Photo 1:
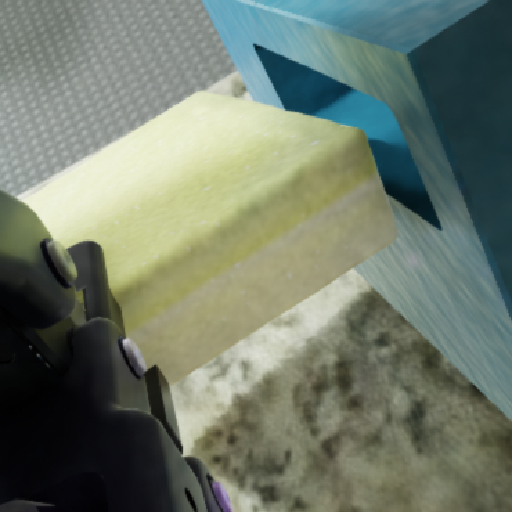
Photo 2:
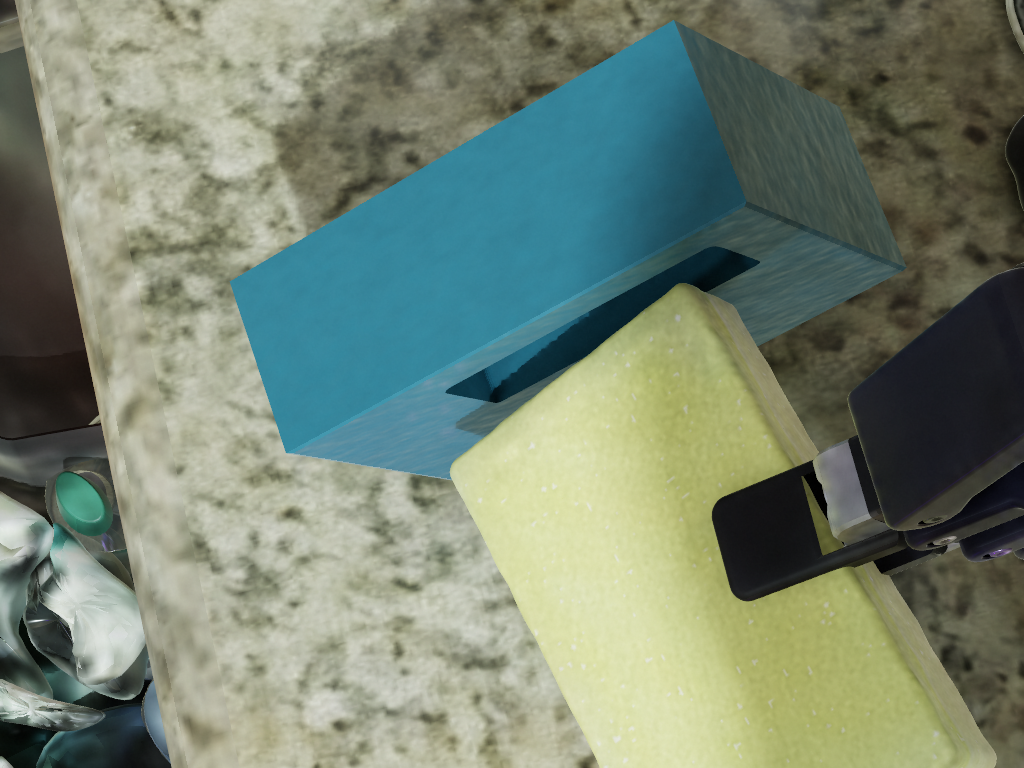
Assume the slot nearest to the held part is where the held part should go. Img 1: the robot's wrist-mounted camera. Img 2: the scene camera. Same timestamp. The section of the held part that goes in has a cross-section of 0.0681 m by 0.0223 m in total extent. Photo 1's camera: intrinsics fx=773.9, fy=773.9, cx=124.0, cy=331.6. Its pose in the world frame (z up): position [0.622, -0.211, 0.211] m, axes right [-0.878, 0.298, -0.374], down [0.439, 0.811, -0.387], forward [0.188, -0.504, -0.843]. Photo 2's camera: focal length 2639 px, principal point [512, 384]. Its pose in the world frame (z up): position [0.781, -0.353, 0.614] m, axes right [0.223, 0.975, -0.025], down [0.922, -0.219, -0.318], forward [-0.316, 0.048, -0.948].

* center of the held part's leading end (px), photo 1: [289, 148]
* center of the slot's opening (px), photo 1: [330, 120]
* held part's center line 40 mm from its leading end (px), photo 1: [124, 252]
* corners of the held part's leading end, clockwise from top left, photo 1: [204, 84], [369, 123], [406, 235], [239, 164]
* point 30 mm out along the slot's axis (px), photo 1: [195, 206]
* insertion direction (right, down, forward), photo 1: [0.84, -0.52, -0.13]
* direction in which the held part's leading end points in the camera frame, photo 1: [0.84, -0.53, 0.07]
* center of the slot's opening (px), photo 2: [600, 327]
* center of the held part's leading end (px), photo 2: [585, 380]
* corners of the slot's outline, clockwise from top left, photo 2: [440, 391], [713, 243], [762, 262], [497, 404]
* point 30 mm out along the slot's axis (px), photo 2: [648, 455]
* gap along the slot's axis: 7 mm
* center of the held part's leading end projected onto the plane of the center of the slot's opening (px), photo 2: [574, 349]
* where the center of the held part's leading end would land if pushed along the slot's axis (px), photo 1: [321, 128]
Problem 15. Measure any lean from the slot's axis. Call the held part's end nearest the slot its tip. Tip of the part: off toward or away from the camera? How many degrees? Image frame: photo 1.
Away, 11.5°
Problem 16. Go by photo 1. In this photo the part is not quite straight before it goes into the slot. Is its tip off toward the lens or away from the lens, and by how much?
Away from the lens, 11.5°
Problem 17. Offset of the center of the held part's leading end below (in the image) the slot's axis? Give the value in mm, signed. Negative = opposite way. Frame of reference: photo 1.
0
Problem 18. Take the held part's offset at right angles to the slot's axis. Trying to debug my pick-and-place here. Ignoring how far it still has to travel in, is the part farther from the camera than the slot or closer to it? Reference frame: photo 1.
Farther
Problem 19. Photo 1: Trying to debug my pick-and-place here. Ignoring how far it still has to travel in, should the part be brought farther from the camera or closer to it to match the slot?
Closer
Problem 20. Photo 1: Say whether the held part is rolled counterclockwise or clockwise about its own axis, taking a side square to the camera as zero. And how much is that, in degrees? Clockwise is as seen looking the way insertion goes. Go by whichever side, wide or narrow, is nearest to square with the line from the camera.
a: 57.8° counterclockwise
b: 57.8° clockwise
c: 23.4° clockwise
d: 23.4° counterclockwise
c
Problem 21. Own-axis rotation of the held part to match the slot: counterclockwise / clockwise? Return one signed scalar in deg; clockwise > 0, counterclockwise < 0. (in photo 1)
-0.6
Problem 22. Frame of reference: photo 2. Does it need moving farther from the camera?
No.
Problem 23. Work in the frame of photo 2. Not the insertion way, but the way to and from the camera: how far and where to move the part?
8 mm closer to the camera
